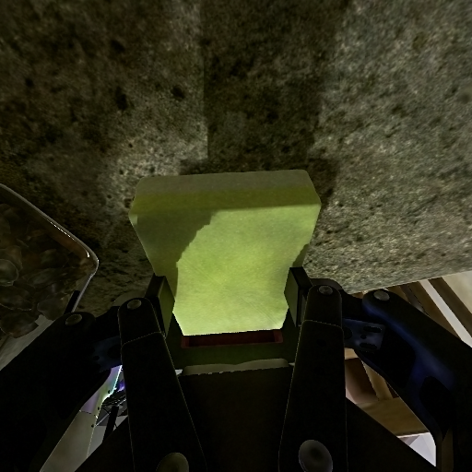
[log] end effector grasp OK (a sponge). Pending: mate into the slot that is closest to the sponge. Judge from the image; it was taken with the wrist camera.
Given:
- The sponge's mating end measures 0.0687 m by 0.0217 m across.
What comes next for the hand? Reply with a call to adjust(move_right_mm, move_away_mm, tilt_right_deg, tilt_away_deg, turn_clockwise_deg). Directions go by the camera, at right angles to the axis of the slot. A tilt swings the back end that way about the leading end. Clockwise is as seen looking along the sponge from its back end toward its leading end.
adjust(-0.5, 3.7, 1, 8, 1)
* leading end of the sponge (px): [232, 318]
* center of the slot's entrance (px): [231, 329]
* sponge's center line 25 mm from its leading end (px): [231, 302]
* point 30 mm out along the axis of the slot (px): [231, 307]
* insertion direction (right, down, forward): [0.00, 0.76, 0.65]
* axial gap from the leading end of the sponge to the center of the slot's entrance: 2.22 cm
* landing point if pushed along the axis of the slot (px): [232, 334]
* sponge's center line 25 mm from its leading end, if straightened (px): [231, 297]
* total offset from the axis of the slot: 0.38 cm
